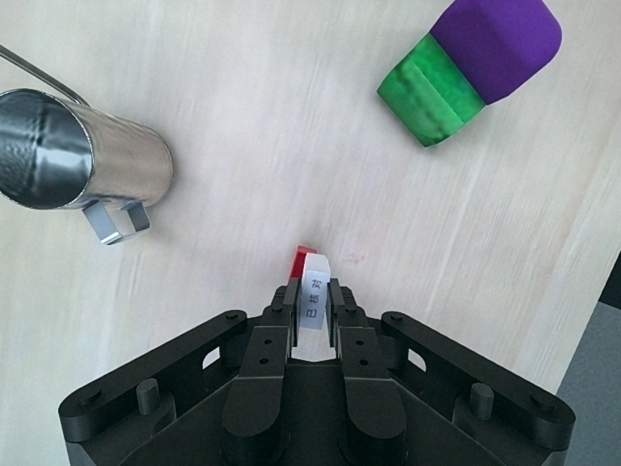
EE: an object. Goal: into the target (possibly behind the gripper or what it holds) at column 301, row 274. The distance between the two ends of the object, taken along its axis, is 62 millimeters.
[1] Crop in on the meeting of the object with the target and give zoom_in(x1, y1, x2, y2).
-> zoom_in(270, 250, 370, 350)
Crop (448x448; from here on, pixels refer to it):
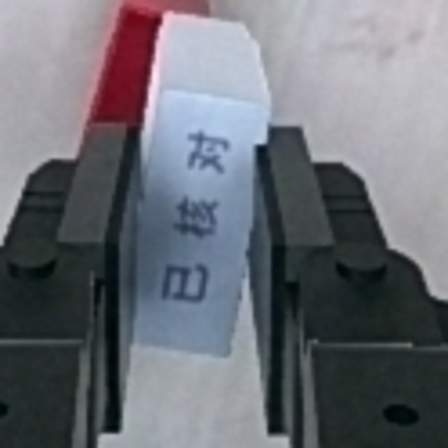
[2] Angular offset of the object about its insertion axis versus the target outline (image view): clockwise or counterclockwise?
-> counterclockwise
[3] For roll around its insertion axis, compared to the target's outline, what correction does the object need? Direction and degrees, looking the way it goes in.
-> Clockwise 7°
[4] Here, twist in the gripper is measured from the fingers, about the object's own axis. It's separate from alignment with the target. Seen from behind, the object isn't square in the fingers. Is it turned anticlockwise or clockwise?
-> clockwise
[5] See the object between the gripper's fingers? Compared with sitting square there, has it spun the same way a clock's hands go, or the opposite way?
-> It has spun the same way as a clock's hands, by 9°.
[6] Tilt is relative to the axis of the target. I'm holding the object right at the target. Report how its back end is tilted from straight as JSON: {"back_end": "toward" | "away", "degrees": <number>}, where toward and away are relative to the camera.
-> {"back_end": "toward", "degrees": 5}
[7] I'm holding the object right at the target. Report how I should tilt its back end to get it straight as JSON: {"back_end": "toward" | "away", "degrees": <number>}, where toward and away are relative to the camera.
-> {"back_end": "away", "degrees": 5}
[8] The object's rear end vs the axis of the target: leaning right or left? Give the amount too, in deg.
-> 0°
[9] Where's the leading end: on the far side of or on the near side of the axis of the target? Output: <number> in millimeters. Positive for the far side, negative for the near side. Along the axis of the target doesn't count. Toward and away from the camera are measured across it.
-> -0.9
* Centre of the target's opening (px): (141, 110)
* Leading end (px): (190, 111)
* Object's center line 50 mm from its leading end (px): (193, 196)
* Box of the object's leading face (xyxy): [134, 11, 247, 210]
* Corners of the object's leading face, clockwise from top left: (164, 11), (247, 24), (216, 210), (134, 198)
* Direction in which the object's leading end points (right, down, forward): [0.00, -0.07, 1.00]
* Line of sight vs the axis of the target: 19°
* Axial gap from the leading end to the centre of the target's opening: 2.5 mm
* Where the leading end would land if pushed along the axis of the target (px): (190, 107)
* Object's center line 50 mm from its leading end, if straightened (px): (195, 228)
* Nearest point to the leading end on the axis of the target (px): (140, 115)
